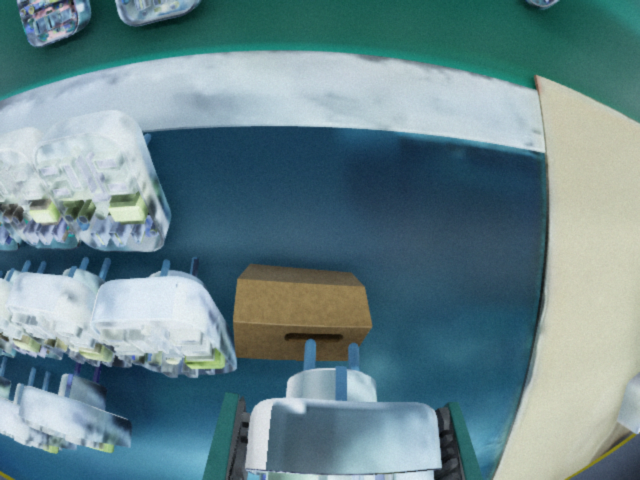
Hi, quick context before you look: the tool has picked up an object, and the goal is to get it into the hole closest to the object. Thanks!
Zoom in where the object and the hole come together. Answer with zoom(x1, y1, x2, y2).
zoom(200, 220, 460, 480)
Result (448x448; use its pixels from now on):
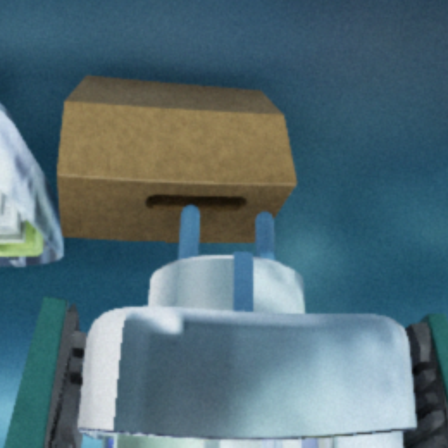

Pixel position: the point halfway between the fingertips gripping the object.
(245, 348)

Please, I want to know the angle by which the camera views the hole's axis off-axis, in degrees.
63

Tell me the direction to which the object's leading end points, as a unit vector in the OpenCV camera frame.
[0.03, -0.71, 0.70]

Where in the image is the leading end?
(228, 209)

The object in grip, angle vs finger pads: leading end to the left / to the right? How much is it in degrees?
0 deg

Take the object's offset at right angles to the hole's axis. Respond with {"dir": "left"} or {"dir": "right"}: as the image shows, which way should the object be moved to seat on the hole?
{"dir": "left"}

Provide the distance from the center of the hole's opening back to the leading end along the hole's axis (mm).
3.9

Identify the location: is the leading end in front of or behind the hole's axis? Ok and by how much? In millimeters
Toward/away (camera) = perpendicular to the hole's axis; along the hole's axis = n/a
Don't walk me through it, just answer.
2.4 mm in front

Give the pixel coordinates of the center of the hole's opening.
(196, 203)

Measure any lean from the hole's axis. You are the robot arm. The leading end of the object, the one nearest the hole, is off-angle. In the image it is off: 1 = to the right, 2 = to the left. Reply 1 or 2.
1

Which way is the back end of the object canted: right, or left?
It's canted left.

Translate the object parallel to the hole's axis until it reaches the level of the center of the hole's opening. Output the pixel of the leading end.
(226, 196)

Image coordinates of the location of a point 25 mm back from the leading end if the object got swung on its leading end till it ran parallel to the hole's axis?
(238, 302)

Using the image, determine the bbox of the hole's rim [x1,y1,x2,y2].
[144, 194, 247, 211]

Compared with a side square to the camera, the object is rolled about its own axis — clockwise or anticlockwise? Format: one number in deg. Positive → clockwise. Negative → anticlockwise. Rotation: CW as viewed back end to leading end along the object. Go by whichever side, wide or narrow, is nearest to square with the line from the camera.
11

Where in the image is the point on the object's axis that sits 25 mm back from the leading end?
(226, 303)

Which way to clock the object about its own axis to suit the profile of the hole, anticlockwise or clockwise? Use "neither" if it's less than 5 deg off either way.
neither

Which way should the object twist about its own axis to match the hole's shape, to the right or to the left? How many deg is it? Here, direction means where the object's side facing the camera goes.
2 deg right
